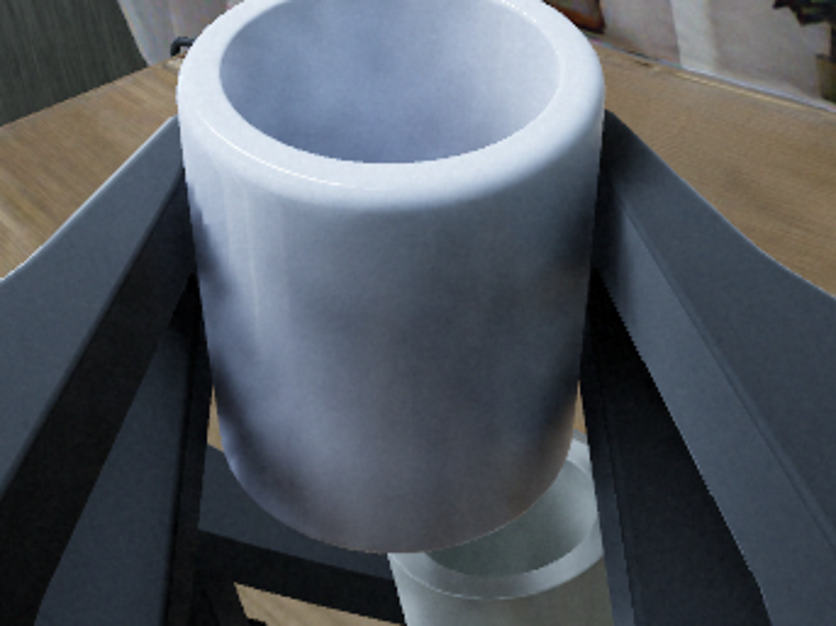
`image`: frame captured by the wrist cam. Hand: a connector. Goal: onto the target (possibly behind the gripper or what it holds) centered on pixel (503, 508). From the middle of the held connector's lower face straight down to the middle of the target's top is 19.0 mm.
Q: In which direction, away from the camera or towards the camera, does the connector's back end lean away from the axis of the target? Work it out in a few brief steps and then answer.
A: If it were straight, the connector would be seen about 49° from end-on
It's seen about 41° from end-on
Its back end leans 49 - 41 = 8° towards the camera, so its bottom points away from the camera
So: Towards
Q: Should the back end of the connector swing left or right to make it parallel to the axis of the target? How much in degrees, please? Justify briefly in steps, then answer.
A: Bottom at (396, 423)
30 mm back along its center line: (392, 184)
If it were straight, that would be at (339, 165)
The difference has a component of 49.4 px right
At about 12.03 px/mm, that's 49.4 / 12.03 = 4.1 mm
Its back end leans asin(4.1 / 30) = 8° that way, so its bottom points left
So: 8 deg left
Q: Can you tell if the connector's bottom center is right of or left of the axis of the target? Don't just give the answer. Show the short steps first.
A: Bottom at (396, 423), target at (503, 508)
Gap along the axis ≈ 19.0 mm
Pushed straight on, it lands at (426, 549)
Its miss has a component of 83.5 px left
Scale that way ≈ 9.65 px/mm
Offset = 83.5 / 9.65 = 8.7 mm
So: Left
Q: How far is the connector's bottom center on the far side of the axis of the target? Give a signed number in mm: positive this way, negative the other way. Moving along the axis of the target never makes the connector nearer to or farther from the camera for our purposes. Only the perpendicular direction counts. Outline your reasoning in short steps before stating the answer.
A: Bottom at (396, 423), target at (503, 508)
Gap along the axis ≈ 19.0 mm
Pushed straight on, it lands at (426, 549)
Its miss has a component of 25.9 px towards the camera
Scale that way ≈ 6.54 px/mm
Offset = 25.9 / 6.54 = 4.0 mm
So: -4.0
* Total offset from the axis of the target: 9.5 mm
